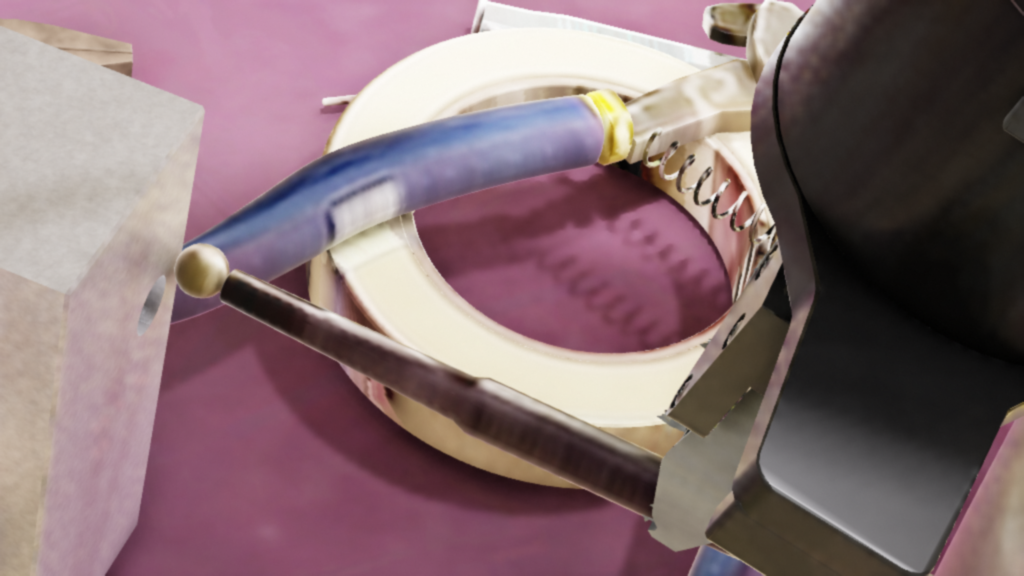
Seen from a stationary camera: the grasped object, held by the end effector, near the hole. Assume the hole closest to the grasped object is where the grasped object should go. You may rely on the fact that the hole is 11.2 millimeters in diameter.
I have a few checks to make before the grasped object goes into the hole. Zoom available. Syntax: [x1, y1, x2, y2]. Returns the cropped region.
[20, 110, 330, 420]
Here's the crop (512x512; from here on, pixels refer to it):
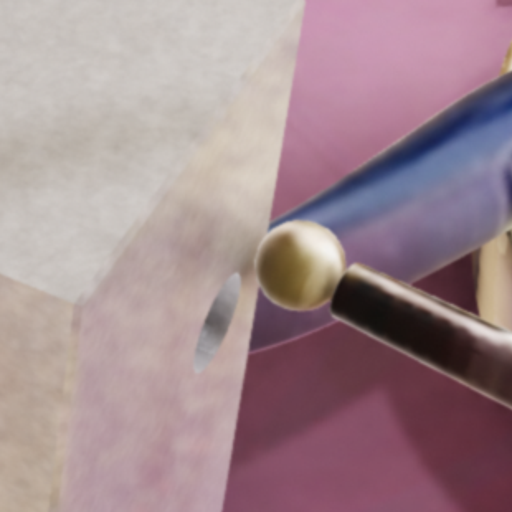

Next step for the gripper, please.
Swing the grasped object's back end 3 degrees up in the image, pivoting on its leading end. Move the grasped object 9.1 mm down in the image and 4.5 mm towards the camera. Then push it straight in.

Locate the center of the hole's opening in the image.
[217, 323]

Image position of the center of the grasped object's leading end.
[260, 246]

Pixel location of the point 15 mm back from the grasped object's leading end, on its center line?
[386, 306]

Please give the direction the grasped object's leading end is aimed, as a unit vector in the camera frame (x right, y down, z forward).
[-0.90, -0.42, 0.13]

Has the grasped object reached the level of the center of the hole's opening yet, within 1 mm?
Yes

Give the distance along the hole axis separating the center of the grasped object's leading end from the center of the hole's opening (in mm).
0.1

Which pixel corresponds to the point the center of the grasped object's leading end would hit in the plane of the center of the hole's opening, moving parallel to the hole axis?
[259, 246]
